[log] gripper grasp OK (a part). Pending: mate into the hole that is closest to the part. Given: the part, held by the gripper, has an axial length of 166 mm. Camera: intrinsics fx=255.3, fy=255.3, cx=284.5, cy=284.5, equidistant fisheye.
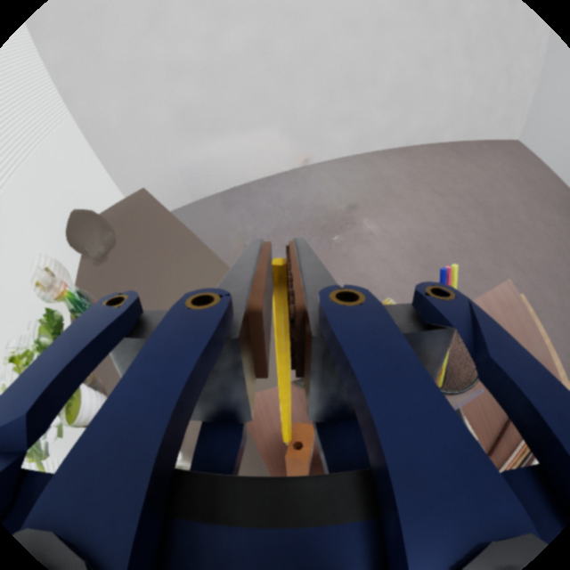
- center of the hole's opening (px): (298, 445)
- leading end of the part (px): (287, 444)
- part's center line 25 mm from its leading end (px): (286, 432)
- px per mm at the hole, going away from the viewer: 1.0
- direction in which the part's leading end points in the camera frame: [0.03, 0.86, 0.51]
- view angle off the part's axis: 24°
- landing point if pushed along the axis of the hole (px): (287, 445)
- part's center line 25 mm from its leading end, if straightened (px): (286, 430)

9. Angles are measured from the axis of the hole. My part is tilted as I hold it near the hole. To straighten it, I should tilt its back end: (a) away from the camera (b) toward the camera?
a

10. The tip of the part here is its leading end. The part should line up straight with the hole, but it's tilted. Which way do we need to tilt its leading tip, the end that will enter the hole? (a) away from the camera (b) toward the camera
b

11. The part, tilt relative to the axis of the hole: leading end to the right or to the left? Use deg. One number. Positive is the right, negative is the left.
-1

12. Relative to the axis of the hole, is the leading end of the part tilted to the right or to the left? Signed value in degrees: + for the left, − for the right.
+1
